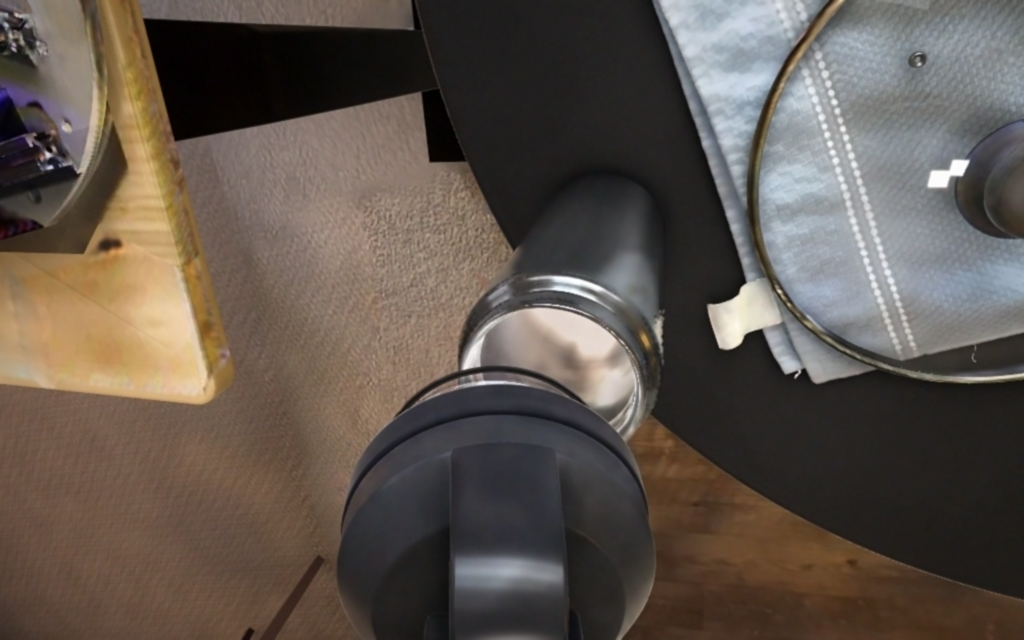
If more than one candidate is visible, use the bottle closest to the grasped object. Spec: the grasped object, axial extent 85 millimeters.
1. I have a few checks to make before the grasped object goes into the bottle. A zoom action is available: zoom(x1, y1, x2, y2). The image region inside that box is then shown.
zoom(210, 70, 780, 640)
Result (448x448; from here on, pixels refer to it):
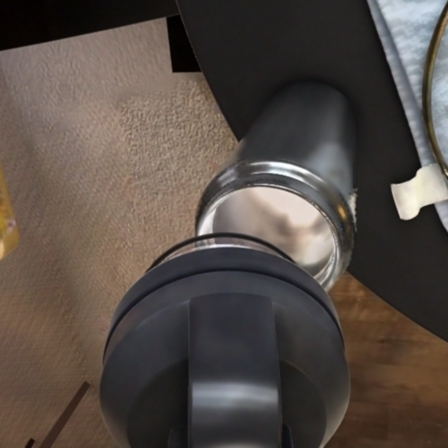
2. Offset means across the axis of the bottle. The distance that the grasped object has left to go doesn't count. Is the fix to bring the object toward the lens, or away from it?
Away from the lens, 6.1 mm.
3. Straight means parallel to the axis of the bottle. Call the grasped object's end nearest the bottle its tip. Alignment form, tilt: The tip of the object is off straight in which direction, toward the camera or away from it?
The tip is off straight by 6° away from the camera.
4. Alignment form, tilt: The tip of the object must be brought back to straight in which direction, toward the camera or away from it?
The tip must be brought back 6° toward the camera.
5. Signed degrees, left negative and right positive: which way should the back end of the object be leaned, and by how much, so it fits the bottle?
-14°
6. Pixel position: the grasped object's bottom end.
(223, 309)
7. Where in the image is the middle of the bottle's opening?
(266, 252)
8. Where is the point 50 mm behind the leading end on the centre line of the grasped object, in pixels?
(227, 412)
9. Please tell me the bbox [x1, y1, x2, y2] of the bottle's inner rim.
[198, 187, 338, 311]
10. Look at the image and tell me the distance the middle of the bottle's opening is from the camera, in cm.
24.5 cm
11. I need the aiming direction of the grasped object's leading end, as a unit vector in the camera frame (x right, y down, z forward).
[-0.05, -0.38, 0.92]
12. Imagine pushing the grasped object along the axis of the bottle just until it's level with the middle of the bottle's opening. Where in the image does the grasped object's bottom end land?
(253, 236)
